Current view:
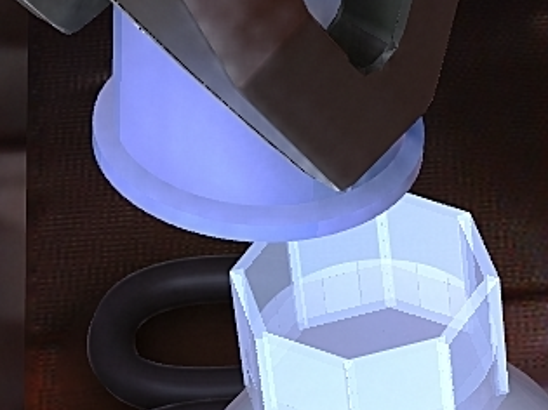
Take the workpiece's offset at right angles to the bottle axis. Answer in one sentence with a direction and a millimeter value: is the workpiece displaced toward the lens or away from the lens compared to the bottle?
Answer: It is displaced 3 mm away from the lens.
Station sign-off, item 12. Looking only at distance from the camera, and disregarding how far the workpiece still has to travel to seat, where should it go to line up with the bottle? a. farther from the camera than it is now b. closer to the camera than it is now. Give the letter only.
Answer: b
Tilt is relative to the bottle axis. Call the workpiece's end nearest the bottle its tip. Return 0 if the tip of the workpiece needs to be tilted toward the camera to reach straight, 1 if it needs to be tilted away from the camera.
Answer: 1
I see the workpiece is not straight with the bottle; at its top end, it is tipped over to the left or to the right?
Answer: It is tipped to the right.
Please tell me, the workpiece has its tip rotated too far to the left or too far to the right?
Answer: Too far to the left.
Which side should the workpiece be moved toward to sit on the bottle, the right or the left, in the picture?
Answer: right
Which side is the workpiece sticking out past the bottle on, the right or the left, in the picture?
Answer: left
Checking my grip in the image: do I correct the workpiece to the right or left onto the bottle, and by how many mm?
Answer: Right, 9 mm
